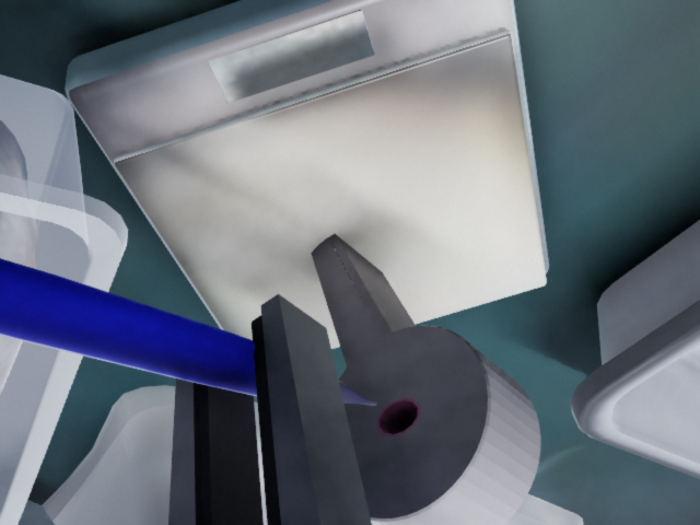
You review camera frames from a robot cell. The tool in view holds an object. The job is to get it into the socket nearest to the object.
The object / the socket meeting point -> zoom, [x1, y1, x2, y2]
[340, 340, 490, 490]
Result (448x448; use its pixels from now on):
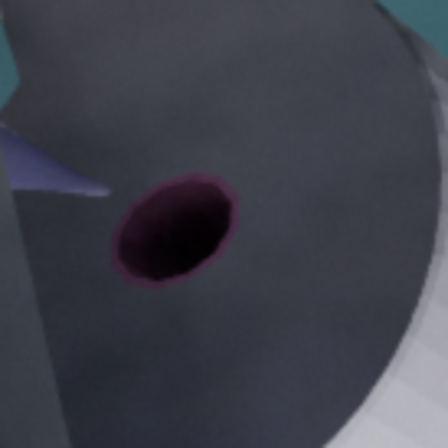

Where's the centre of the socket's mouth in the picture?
(174, 230)

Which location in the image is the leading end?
(107, 192)

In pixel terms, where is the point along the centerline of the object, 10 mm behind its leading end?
(33, 171)

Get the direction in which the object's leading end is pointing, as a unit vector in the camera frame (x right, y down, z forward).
[0.54, 0.28, 0.79]

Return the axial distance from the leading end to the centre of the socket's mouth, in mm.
12.2 mm

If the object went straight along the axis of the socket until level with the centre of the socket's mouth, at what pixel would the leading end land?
(198, 250)

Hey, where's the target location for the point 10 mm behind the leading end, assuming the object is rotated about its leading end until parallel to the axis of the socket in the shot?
(25, 140)

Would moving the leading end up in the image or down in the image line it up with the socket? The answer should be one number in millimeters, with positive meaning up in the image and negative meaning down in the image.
+0.3

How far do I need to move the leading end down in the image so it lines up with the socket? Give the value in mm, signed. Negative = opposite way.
-0.3

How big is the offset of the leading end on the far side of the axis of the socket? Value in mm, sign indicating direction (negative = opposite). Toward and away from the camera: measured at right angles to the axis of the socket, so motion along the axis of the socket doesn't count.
-3.1

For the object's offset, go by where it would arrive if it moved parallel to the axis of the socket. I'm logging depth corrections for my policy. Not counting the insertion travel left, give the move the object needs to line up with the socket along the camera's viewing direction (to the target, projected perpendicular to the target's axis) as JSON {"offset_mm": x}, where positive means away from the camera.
{"offset_mm": 3.1}

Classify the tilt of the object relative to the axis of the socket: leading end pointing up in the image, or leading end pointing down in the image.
up

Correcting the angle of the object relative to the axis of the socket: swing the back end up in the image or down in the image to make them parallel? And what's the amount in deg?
up, 9°

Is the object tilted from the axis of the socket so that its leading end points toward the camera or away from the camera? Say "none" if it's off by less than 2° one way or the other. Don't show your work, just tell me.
away

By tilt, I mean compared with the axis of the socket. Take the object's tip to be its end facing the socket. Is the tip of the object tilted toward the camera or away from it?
away
